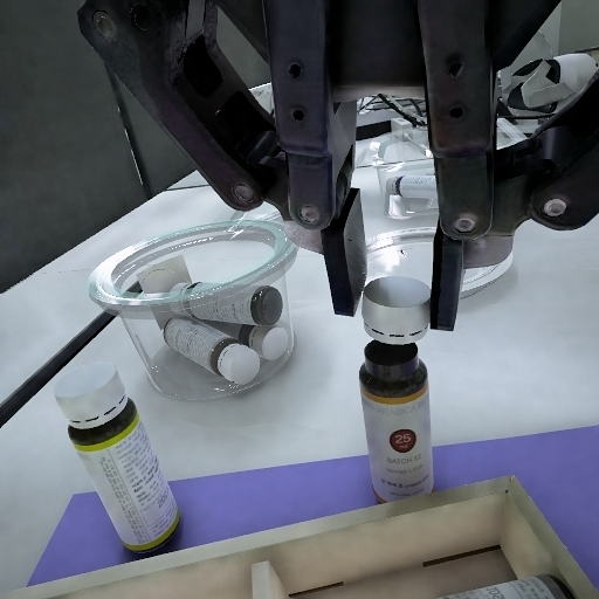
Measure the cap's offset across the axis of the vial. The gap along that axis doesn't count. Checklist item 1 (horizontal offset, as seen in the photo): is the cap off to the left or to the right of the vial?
Right
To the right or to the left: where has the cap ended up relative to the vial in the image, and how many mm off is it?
To the right, 2.3 mm
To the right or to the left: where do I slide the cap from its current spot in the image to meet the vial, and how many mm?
To the left, 2.3 mm
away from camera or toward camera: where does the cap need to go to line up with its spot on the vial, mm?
away from camera, 2.8 mm
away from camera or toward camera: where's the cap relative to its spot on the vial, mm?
toward camera, 2.8 mm
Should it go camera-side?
No.
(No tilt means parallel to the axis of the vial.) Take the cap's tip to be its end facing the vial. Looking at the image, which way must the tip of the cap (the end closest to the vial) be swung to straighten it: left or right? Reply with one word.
right
